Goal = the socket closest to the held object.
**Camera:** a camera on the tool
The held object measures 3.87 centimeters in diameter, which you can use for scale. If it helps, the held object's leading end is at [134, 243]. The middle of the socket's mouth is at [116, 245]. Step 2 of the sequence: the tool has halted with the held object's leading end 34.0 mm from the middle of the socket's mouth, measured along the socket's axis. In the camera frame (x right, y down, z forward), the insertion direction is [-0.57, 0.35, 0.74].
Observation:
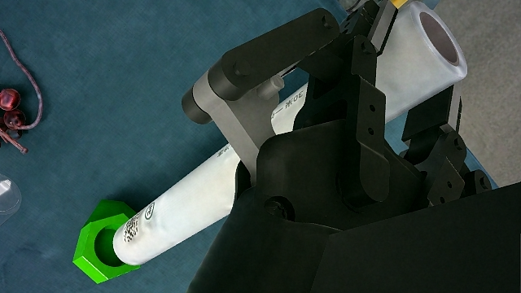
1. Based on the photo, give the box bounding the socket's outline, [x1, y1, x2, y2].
[94, 223, 136, 266]

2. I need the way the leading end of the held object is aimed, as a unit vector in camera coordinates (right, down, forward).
[-0.62, 0.43, 0.66]

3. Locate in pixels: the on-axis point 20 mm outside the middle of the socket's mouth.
[123, 241]

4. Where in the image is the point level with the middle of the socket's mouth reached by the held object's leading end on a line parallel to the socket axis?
[121, 250]

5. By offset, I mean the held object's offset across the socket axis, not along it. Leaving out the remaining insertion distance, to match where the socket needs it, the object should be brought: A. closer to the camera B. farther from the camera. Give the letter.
A

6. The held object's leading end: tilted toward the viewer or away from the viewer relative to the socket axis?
Toward

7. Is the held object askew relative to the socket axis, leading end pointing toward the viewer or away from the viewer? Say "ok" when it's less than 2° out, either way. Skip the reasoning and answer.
Toward

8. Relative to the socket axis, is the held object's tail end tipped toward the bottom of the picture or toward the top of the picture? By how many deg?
3.6° up
